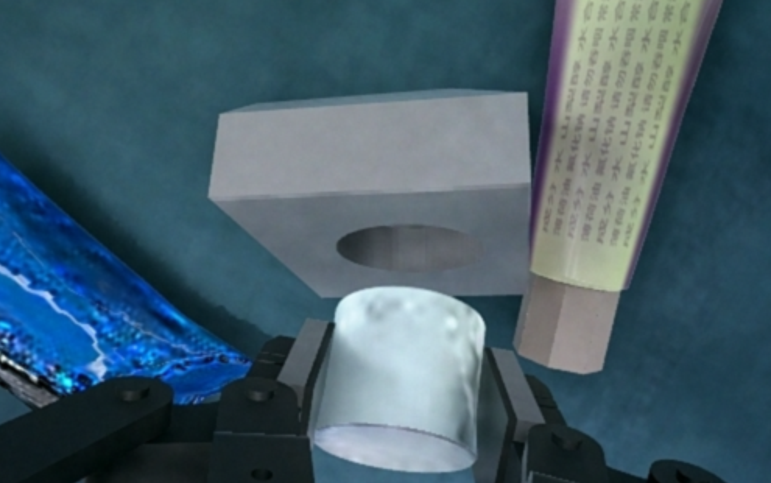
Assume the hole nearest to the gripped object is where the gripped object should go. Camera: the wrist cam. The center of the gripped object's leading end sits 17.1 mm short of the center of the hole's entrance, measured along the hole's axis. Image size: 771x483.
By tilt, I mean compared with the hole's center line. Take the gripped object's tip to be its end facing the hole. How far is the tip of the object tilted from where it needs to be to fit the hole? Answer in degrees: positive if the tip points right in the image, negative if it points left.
+5°
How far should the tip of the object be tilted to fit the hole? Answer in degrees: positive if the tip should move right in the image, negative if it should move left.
-5°
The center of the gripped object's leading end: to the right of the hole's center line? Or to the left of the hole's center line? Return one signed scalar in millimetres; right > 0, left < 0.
0.2
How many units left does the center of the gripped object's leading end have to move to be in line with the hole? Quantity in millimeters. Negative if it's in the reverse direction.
0.2
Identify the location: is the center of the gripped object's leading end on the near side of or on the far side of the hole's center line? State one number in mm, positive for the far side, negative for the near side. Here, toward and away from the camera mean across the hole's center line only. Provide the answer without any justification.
-0.4
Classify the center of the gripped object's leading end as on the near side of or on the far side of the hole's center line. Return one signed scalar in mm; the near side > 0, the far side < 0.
0.4
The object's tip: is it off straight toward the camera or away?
Away, by 13°.
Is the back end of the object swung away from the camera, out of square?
No
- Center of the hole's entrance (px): [410, 250]
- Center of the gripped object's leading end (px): [410, 320]
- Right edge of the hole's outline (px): [485, 252]
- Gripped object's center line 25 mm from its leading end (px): [396, 428]
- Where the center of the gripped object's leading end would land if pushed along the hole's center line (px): [411, 250]
